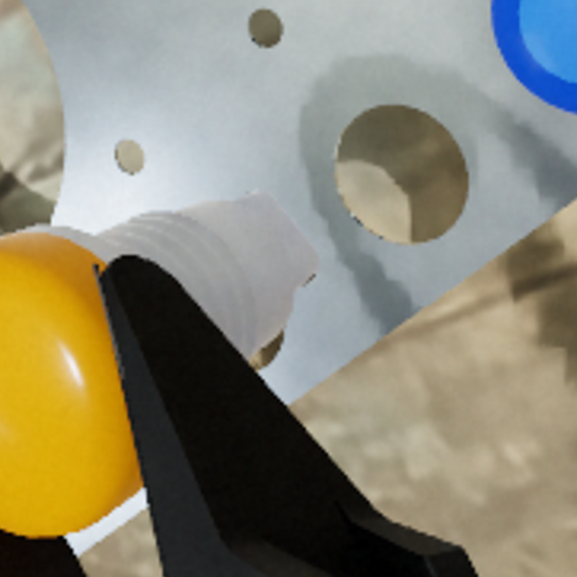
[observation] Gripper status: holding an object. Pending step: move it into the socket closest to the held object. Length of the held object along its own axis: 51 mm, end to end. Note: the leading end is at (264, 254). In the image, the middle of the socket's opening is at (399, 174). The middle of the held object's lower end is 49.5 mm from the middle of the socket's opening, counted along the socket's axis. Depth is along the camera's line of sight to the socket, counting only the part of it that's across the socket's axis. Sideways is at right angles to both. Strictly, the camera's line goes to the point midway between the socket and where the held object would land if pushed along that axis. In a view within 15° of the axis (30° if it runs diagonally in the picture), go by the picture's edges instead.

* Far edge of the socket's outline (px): (345, 207)
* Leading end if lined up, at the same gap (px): (235, 274)

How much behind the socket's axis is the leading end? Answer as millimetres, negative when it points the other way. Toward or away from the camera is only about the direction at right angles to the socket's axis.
-5

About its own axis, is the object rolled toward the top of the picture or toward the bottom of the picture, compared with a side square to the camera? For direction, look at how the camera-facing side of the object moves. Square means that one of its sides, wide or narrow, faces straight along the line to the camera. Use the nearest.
Up

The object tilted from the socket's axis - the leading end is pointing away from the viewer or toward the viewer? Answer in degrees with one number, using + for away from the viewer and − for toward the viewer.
0

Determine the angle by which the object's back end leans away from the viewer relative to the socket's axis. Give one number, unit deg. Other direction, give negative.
0
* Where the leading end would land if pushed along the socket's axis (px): (423, 157)
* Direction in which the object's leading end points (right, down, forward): [0.58, -0.14, 0.80]
